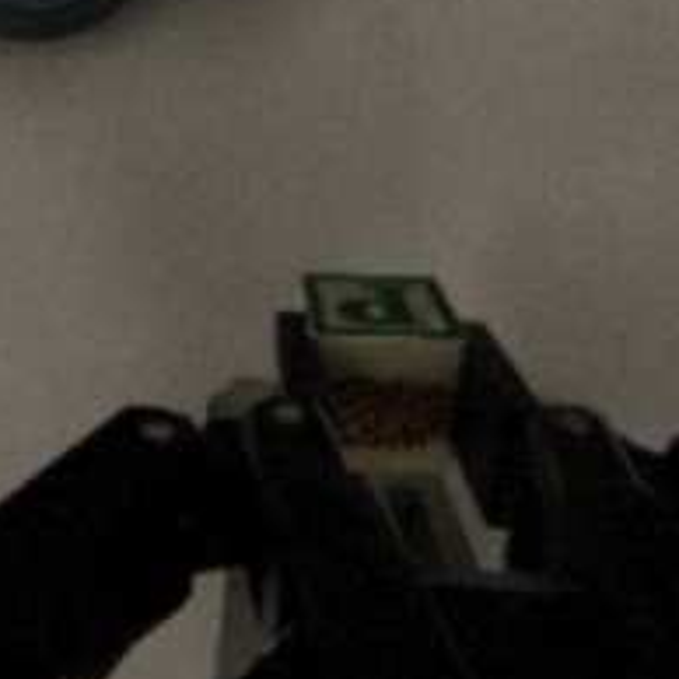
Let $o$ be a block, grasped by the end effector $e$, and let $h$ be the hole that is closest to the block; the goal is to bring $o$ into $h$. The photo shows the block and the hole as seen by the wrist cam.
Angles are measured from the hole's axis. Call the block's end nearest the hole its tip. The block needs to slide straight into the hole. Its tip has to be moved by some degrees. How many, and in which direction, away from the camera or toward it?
6 degrees, toward the camera.

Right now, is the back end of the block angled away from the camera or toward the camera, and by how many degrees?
Toward the camera, 6 degrees

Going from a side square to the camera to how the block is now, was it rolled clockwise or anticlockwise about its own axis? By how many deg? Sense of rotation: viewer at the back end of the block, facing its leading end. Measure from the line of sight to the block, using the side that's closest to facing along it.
11 degrees anticlockwise

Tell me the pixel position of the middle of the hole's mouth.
(354, 522)

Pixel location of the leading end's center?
(364, 432)

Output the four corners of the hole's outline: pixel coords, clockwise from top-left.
(273, 477), (417, 487), (449, 576), (279, 565)

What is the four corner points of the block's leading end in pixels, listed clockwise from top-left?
(289, 394), (420, 398), (450, 476), (298, 472)

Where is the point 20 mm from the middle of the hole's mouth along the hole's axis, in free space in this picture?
(366, 438)

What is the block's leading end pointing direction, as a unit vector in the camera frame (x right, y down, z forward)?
[-0.05, 0.92, 0.39]

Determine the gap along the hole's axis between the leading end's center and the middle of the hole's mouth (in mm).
20.9

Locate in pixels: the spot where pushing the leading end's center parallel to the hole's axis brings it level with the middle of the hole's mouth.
(352, 520)
